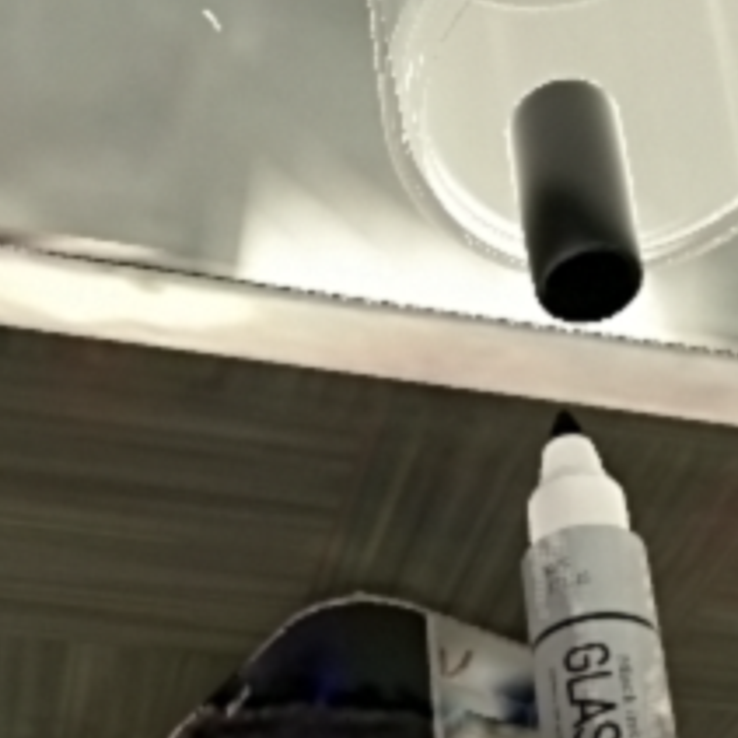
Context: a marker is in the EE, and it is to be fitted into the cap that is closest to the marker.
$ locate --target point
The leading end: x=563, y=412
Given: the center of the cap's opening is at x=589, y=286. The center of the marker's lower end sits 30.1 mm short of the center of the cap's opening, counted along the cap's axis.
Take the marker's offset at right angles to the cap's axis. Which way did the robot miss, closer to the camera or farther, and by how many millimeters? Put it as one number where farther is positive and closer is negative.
-7.0 mm

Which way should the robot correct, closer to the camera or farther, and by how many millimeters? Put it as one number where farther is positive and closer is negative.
+7.0 mm

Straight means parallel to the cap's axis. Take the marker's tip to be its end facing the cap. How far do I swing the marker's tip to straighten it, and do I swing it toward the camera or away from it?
2.8°, away from the camera

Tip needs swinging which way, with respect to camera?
Away from the camera.
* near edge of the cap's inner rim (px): x=584, y=251
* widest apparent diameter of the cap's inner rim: 92 px
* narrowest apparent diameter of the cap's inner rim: 67 px
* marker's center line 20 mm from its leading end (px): x=579, y=533
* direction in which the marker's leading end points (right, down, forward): [-0.03, -0.87, 0.49]
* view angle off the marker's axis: 50.6 degrees
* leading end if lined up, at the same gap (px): x=615, y=437
